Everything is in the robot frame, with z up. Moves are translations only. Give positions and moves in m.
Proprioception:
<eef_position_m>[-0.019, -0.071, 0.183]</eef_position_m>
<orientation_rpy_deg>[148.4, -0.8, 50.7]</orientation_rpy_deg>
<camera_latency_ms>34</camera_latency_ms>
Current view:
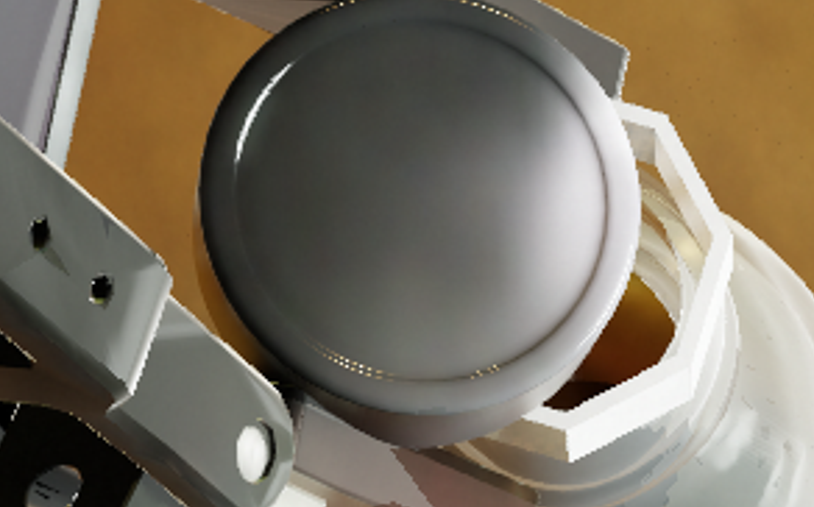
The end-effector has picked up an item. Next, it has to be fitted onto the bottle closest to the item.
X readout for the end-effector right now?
-0.019
